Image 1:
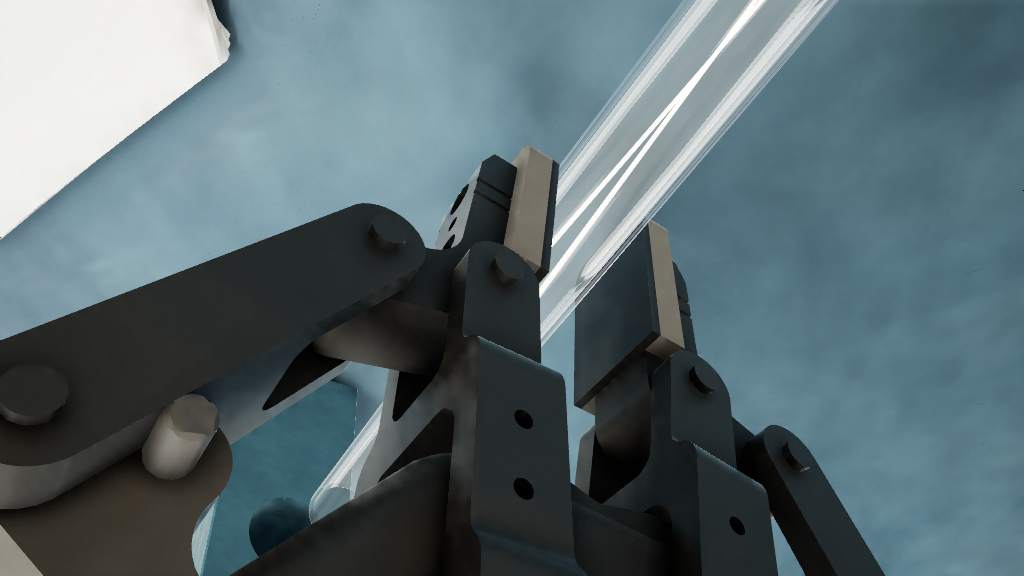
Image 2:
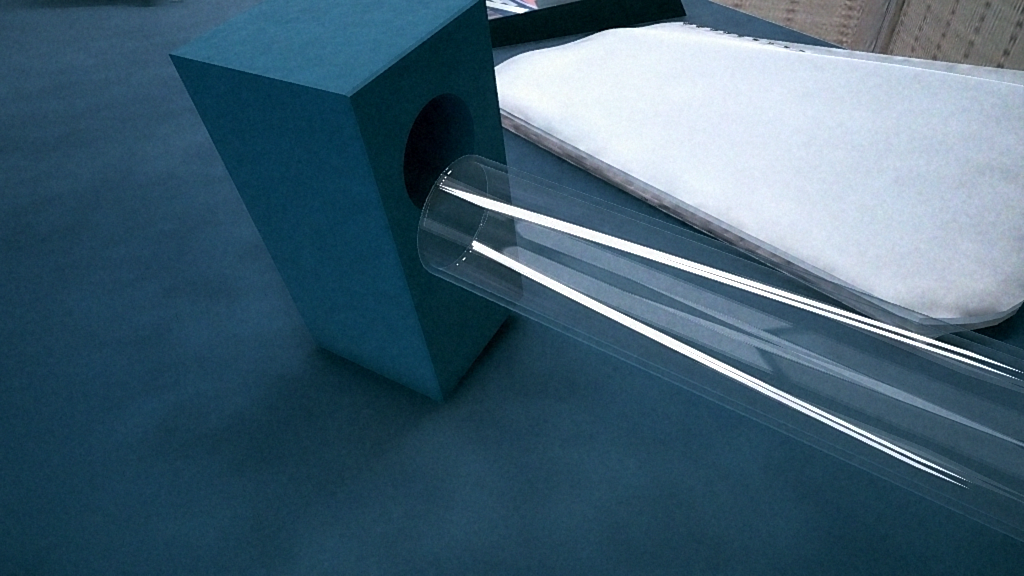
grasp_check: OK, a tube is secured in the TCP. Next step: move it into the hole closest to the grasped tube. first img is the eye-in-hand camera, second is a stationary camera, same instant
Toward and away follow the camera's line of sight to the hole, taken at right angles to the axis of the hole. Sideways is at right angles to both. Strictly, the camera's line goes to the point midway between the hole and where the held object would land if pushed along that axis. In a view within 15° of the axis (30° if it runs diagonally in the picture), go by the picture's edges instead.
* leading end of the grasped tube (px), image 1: (344, 517)
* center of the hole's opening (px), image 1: (288, 533)
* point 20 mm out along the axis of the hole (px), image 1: (319, 494)
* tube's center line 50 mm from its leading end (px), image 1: (441, 395)
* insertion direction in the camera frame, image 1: [-0.53, 0.64, 0.55]
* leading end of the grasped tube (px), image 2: (455, 215)
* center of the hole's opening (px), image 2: (441, 154)
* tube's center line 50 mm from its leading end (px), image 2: (776, 345)
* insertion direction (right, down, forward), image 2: [-0.86, -0.30, 0.42]
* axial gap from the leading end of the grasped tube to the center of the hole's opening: 10 mm
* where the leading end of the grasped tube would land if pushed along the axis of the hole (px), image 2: (405, 199)
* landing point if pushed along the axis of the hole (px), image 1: (329, 535)

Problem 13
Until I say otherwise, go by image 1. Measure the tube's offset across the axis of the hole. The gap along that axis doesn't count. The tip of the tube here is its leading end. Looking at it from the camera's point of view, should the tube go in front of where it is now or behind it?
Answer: front

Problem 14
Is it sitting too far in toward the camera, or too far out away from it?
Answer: Too far out away from it

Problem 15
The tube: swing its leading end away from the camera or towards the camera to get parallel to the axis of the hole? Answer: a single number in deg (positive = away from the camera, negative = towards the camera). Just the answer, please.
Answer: +5

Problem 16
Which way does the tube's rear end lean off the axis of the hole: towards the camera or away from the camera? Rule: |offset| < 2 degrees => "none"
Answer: away
